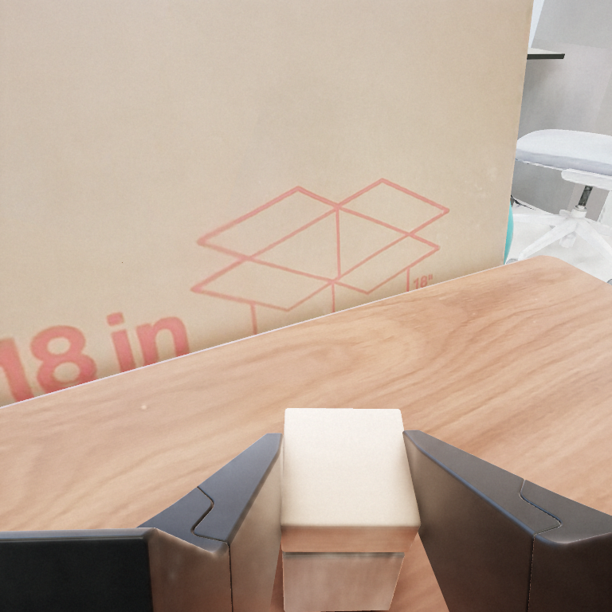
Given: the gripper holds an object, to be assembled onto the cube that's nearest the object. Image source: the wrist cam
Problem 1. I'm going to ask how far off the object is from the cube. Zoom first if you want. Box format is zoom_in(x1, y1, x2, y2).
zoom_in(240, 360, 480, 600)
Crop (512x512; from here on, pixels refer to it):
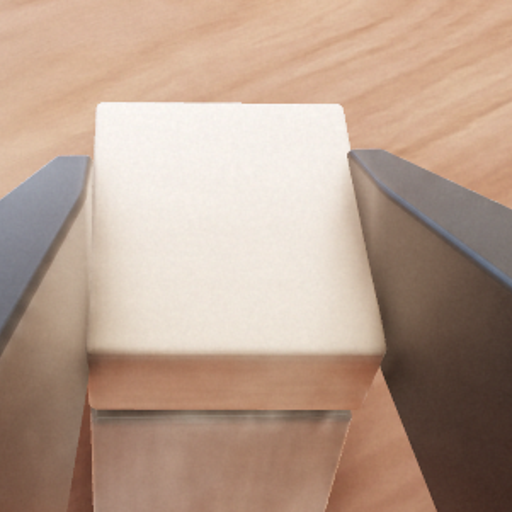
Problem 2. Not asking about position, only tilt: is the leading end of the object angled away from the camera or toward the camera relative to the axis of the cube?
away
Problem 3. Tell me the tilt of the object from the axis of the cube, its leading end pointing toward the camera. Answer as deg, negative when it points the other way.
-7.5
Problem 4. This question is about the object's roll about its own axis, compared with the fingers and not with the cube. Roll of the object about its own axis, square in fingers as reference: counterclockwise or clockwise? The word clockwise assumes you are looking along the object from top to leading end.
clockwise
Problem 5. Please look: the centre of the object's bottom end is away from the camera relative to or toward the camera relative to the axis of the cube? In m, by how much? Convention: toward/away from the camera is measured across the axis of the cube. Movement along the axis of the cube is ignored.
0.0004 m toward
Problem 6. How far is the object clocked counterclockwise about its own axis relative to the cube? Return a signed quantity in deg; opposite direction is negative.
-1.1
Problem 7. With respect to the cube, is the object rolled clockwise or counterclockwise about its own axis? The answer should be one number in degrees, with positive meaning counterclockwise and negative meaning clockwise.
-1.1
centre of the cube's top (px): (212, 295)
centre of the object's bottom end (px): (218, 280)
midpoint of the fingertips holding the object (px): (204, 200)
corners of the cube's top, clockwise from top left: (96, 192), (311, 194), (355, 423), (89, 422)
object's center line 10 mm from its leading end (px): (223, 238)
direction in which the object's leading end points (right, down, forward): [0.00, 0.74, 0.67]
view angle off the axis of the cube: 31.9 degrees
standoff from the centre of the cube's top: 0.0041 m
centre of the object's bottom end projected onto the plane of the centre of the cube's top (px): (215, 300)
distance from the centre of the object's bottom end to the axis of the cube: 0.0006 m
